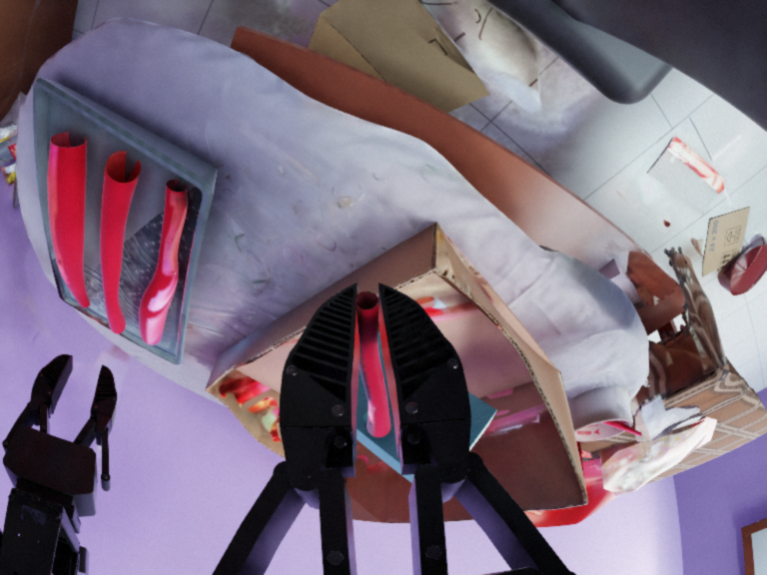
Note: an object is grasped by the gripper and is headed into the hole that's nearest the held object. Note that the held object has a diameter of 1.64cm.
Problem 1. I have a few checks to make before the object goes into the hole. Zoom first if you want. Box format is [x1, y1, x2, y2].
[320, 390, 420, 490]
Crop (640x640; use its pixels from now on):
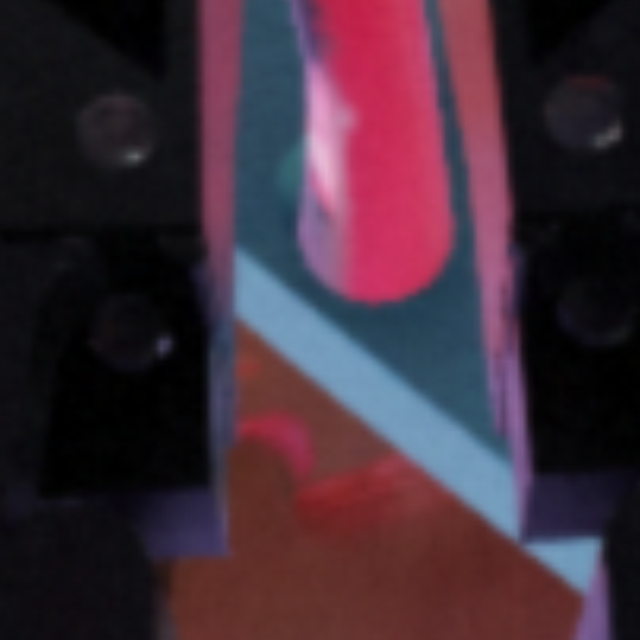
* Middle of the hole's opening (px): [356, 190]
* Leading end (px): [376, 231]
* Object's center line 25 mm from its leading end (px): [365, 142]
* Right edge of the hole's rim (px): [437, 179]
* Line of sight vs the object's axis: 21°
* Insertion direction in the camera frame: [0.04, 0.67, 0.74]
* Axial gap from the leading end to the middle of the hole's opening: 10.7 mm
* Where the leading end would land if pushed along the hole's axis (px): [381, 265]

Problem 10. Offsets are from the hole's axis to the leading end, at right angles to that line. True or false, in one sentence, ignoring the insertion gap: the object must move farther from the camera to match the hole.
True, it must move farther from the camera.

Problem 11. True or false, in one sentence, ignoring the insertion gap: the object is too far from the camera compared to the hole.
False, it is not too far from the camera.
